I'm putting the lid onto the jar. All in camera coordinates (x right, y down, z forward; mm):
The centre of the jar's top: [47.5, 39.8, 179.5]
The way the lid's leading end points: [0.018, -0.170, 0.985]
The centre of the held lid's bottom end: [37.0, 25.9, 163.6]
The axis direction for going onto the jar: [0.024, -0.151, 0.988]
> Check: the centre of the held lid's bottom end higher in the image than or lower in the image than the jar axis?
Higher
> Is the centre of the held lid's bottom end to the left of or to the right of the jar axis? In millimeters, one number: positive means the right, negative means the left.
-10.1
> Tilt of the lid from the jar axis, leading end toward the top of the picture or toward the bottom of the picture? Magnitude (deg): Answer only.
Up, 1 deg
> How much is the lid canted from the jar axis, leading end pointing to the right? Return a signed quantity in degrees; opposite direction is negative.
0
